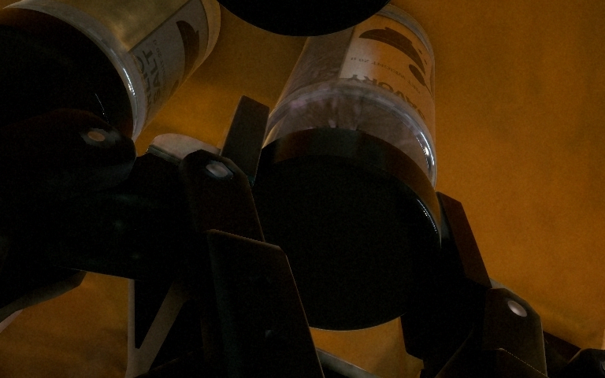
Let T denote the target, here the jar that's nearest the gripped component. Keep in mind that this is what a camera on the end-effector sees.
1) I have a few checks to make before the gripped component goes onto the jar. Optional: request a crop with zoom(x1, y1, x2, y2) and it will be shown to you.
zoom(210, 10, 540, 340)
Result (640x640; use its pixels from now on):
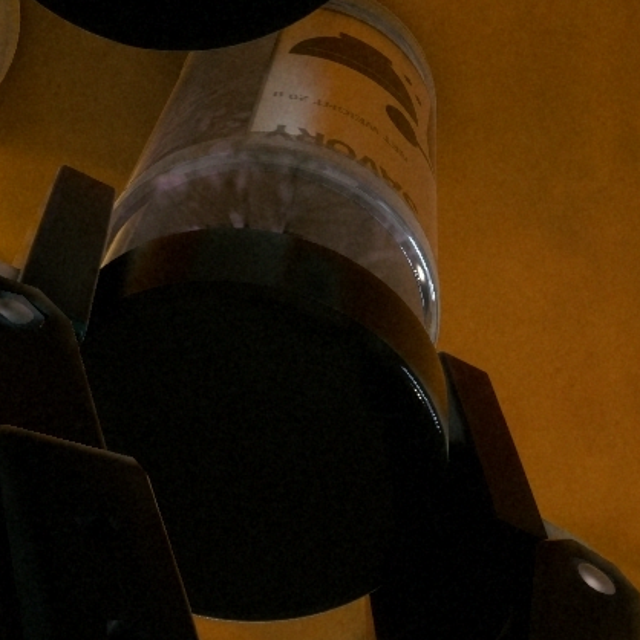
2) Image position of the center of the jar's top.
[255, 322]
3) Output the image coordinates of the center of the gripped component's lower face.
[241, 404]
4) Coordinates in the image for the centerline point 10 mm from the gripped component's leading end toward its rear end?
[230, 460]
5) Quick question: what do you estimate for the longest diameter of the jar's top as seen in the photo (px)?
359 px
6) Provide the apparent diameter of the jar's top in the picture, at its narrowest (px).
306 px
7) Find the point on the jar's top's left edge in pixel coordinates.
[81, 283]
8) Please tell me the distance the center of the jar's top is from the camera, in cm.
15.0 cm
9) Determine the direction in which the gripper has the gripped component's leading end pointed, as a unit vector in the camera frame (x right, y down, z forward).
[0.16, -0.55, 0.82]
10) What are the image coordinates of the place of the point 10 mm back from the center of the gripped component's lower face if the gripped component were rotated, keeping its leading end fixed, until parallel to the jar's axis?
[229, 457]
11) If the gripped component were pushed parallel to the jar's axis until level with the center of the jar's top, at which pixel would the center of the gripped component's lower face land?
[256, 336]
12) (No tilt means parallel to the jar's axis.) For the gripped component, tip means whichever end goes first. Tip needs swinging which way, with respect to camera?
Away from the camera.
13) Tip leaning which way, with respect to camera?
Toward the camera.
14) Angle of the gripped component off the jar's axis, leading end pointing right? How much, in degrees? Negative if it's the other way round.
-1
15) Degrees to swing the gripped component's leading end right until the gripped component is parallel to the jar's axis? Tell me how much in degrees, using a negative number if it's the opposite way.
1
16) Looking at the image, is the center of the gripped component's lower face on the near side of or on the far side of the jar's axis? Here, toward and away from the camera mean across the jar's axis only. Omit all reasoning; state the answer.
far side
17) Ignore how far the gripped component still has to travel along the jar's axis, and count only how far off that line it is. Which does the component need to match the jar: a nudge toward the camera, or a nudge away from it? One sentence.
It needs a nudge toward the camera.
